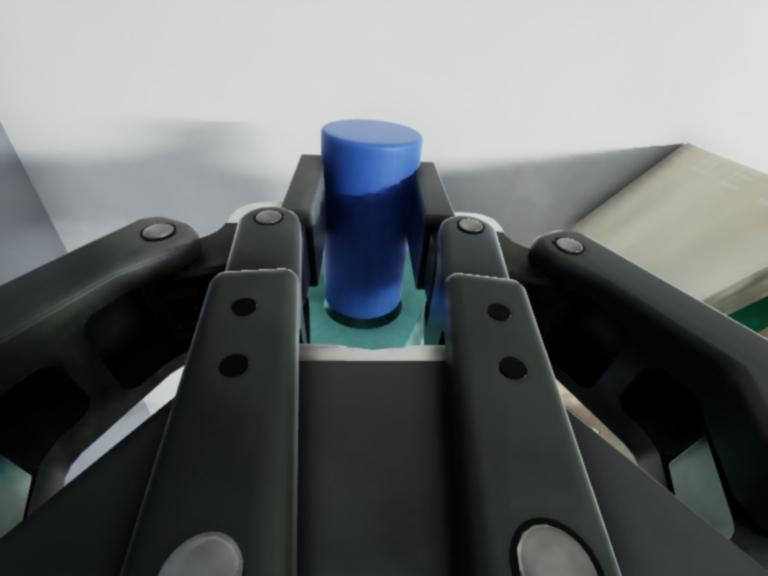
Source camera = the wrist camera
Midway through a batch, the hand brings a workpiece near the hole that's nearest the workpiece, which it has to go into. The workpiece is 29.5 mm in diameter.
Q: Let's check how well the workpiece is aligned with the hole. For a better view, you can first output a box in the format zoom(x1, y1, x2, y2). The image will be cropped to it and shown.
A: zoom(180, 80, 500, 400)
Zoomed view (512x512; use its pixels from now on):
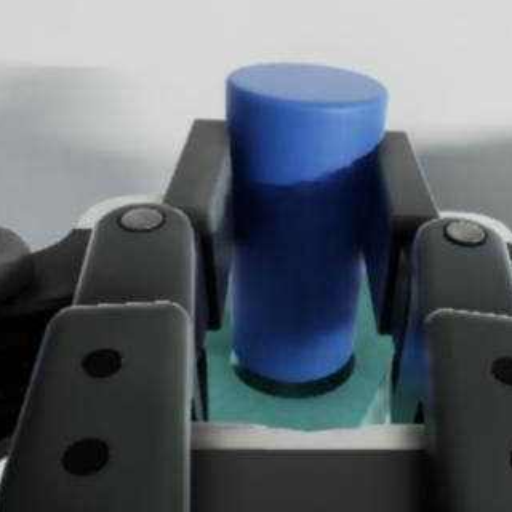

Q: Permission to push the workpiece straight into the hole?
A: Yes. It's lined up and straight, so slide it straight in.
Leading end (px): [292, 343]
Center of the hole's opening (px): [293, 356]
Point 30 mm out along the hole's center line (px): [297, 247]
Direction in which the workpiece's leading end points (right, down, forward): [-0.08, 0.79, 0.60]
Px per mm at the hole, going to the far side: 2.5
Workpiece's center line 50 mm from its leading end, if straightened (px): [299, 134]
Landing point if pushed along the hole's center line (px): [292, 355]
